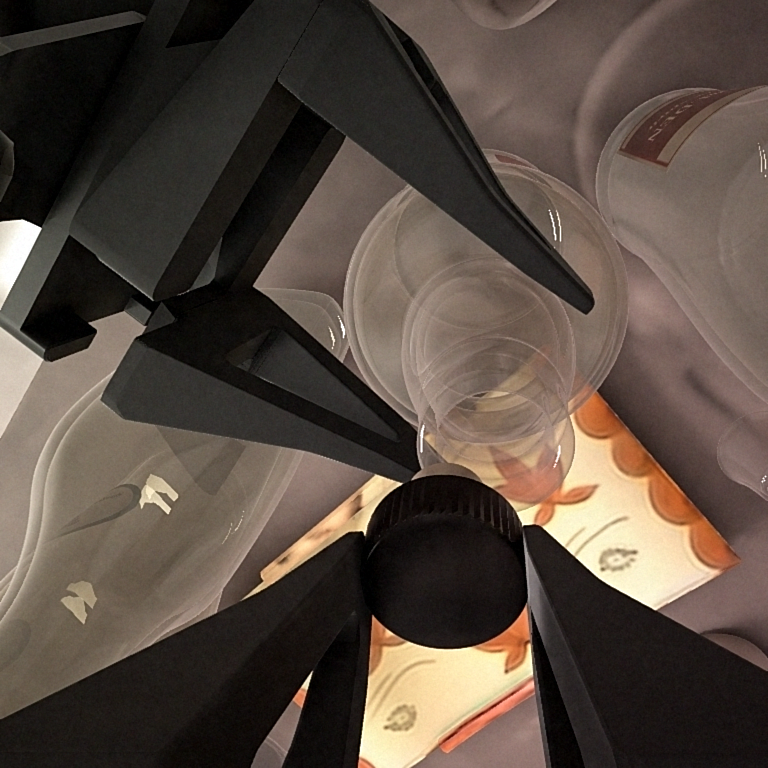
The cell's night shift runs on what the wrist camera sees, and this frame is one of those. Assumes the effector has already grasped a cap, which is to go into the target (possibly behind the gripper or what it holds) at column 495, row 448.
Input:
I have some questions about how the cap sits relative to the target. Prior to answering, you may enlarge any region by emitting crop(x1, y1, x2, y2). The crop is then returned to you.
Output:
crop(260, 310, 640, 690)
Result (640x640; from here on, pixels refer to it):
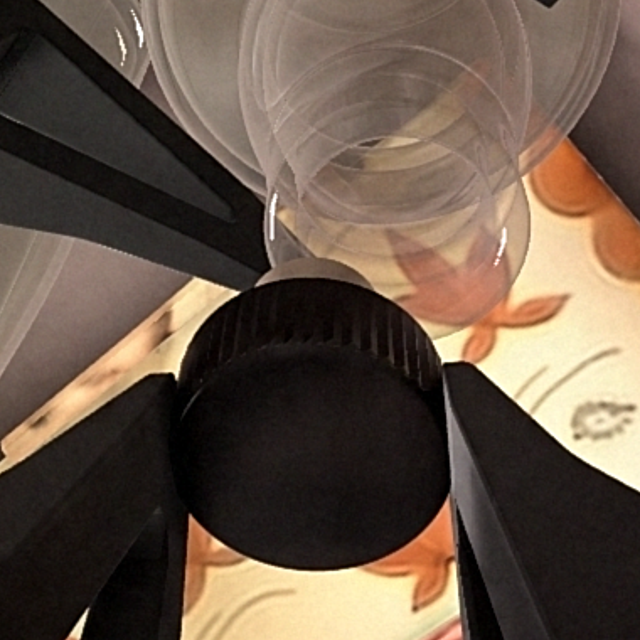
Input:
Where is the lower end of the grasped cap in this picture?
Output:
(314, 309)
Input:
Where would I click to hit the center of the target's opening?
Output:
(396, 233)
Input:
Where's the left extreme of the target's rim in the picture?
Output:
(294, 233)
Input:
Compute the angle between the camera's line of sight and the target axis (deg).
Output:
26°
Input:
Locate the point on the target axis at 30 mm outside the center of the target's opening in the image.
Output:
(408, 376)
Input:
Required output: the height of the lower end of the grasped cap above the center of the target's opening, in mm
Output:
1.1 mm
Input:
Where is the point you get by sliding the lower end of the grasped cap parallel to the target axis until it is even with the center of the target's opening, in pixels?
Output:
(314, 305)
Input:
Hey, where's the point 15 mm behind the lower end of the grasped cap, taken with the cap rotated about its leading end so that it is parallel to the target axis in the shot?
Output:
(311, 380)
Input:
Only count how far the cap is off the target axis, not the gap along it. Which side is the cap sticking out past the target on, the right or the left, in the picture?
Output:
left
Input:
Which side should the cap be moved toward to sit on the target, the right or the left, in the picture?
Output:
right
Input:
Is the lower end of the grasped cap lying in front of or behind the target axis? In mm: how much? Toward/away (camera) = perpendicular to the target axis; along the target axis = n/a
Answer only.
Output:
Behind, 9.2 mm
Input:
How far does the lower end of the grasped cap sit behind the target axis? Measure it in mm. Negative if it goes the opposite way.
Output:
9.2
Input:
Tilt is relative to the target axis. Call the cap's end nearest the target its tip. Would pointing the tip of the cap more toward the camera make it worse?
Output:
Yes
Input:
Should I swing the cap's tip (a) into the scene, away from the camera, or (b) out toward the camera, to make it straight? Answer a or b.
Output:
a
